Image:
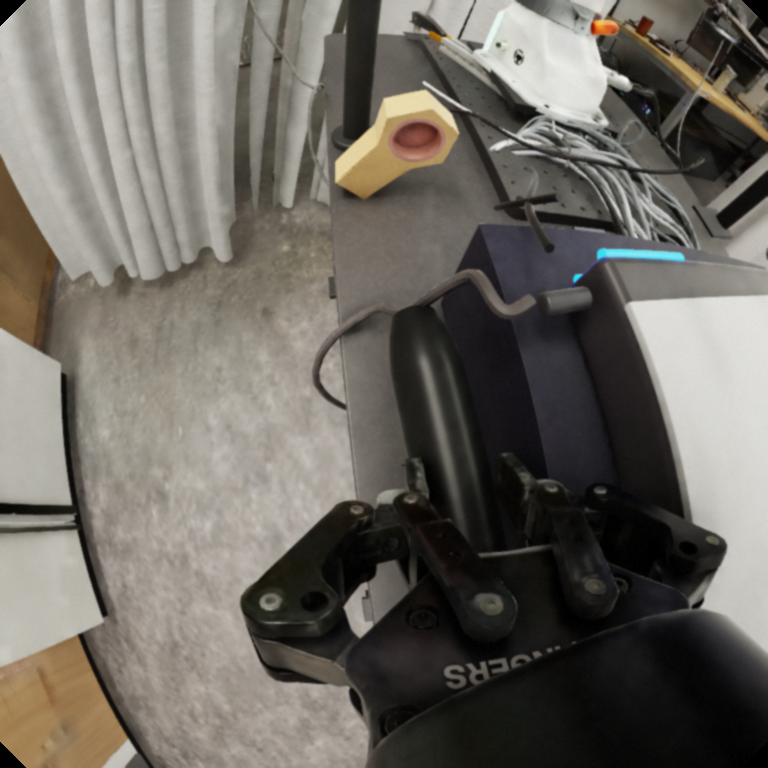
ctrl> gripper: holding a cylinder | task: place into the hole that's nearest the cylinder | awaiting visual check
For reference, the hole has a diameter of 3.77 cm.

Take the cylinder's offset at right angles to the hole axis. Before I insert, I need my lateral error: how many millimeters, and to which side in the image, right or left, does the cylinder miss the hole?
21.4 mm, left
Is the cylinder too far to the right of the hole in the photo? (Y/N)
N
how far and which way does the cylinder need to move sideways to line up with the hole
21.4 mm right
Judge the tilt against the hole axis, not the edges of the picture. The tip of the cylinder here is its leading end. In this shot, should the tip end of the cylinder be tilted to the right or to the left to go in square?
It should be tilted to the right.
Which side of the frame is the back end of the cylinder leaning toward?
Right
